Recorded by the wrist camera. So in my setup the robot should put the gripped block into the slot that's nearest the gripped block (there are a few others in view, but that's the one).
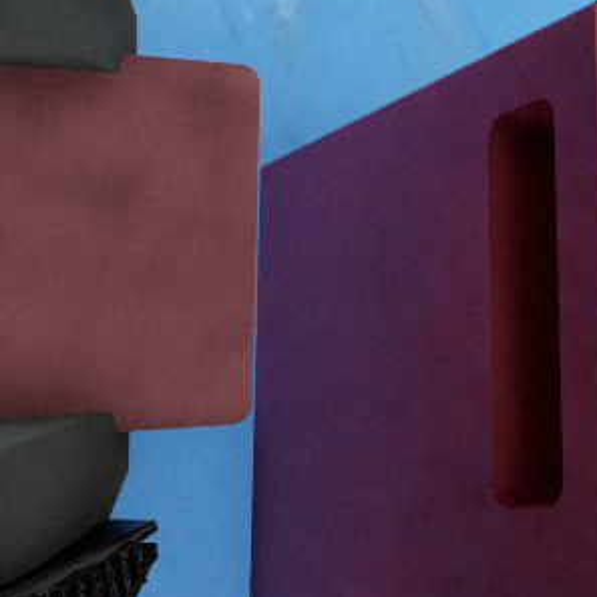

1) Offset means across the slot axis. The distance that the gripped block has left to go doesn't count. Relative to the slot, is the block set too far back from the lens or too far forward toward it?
Too far back from the lens, 31 mm.
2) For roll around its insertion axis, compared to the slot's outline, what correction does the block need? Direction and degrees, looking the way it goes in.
Counterclockwise 9°
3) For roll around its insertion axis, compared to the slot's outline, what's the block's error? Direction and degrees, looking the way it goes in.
Clockwise 9°
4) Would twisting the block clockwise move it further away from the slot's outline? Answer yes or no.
Yes
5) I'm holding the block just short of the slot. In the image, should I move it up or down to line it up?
down
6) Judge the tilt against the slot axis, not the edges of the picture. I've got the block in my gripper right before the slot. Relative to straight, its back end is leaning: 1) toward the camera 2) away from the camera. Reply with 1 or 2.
2
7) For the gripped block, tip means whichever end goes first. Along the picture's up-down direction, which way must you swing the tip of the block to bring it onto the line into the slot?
Downward
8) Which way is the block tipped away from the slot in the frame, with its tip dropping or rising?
rising
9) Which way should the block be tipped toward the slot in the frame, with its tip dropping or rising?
dropping
